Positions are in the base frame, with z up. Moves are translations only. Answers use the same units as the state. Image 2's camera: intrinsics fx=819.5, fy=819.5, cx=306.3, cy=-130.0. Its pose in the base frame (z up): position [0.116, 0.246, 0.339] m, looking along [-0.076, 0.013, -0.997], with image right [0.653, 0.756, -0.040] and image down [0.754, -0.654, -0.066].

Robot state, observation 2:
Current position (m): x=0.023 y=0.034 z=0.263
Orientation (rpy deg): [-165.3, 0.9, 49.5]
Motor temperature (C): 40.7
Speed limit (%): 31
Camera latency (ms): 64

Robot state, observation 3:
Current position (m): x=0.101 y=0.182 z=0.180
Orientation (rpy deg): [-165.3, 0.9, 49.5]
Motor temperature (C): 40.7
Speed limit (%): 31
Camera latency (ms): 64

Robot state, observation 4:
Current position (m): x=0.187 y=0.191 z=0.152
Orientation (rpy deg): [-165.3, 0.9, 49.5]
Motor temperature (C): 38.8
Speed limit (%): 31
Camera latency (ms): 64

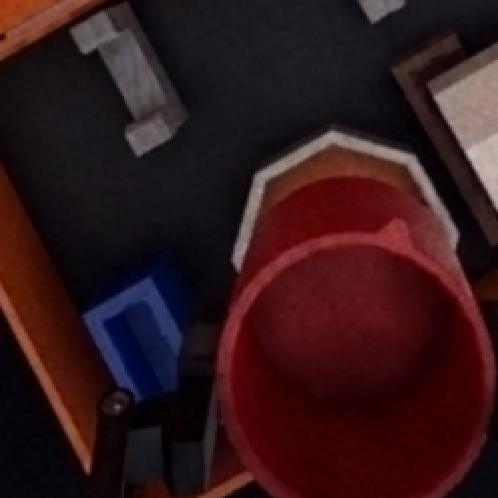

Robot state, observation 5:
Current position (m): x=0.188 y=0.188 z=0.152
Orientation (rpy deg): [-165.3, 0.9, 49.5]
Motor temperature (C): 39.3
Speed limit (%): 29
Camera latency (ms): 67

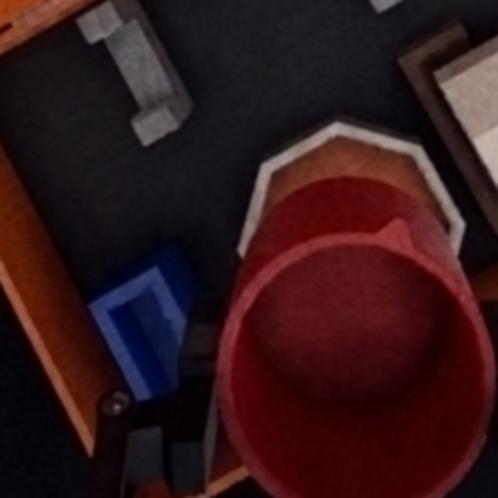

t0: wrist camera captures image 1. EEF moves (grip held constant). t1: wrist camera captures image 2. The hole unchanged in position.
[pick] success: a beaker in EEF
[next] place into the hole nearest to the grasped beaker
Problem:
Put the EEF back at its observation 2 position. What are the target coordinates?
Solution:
x=0.023 y=0.034 z=0.263
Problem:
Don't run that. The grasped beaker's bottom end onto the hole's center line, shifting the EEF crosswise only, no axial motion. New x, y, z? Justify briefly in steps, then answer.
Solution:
Now at x=0.188 y=0.188 z=0.152
Move by x=0.005 y=-0.003 z=0.000
x: 0.188 + 0.005 = 0.193
y: 0.188 - 0.003 = 0.185
z: 0.152 + 0.000 = 0.152
Final answer: x=0.193 y=0.185 z=0.152
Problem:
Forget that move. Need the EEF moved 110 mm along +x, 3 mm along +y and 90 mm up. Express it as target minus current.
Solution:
x=0.110 y=0.003 z=0.090
